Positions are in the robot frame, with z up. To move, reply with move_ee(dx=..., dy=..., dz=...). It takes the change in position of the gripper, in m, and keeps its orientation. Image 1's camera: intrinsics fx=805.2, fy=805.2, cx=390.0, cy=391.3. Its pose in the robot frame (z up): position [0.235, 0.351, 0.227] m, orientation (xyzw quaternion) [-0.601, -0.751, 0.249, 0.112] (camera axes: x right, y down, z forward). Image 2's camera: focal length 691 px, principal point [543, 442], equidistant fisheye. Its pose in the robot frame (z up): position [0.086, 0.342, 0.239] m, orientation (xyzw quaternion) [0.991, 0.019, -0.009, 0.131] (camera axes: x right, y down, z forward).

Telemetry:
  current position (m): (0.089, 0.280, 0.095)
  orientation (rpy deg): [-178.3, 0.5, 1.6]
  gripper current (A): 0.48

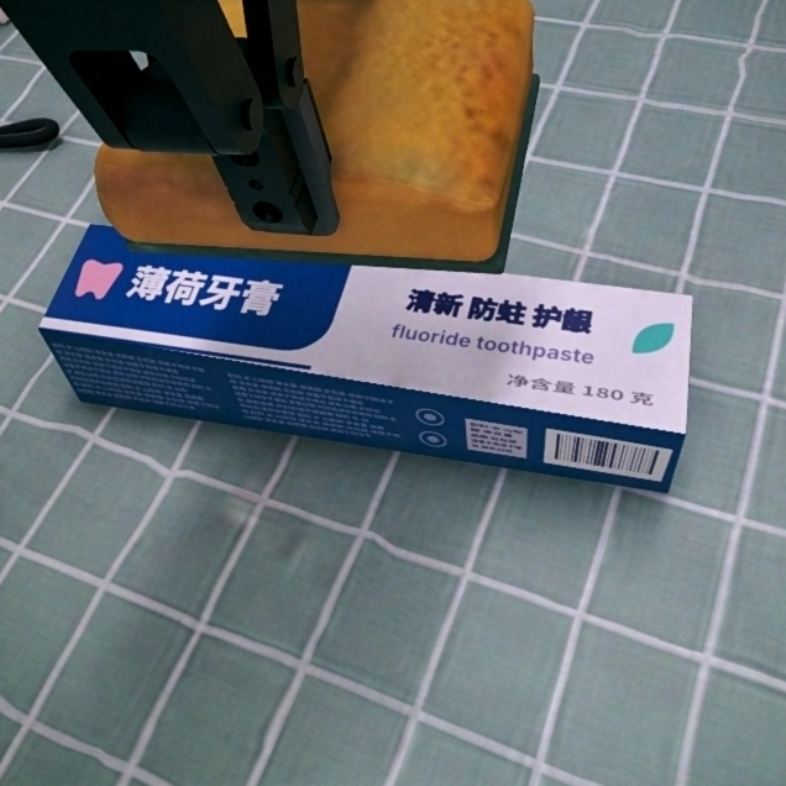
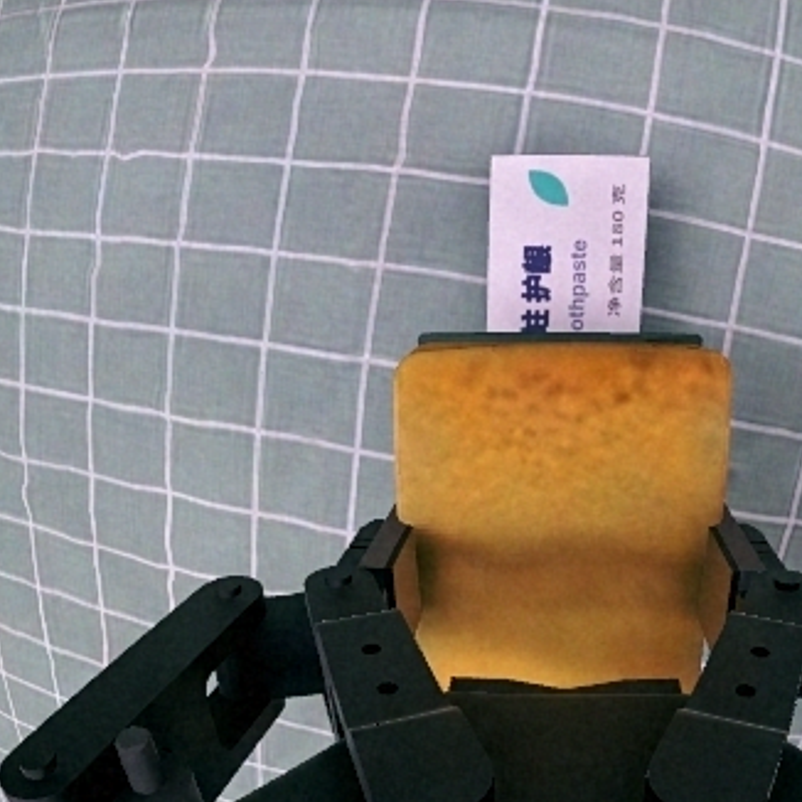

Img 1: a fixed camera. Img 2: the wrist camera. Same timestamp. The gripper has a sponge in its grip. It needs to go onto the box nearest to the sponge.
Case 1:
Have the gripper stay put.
move_ee(dx=0.000, dy=0.000, dz=0.000)

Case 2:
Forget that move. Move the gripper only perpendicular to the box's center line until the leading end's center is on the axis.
move_ee(dx=0.000, dy=-0.011, dz=0.000)

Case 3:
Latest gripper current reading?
0.48 A
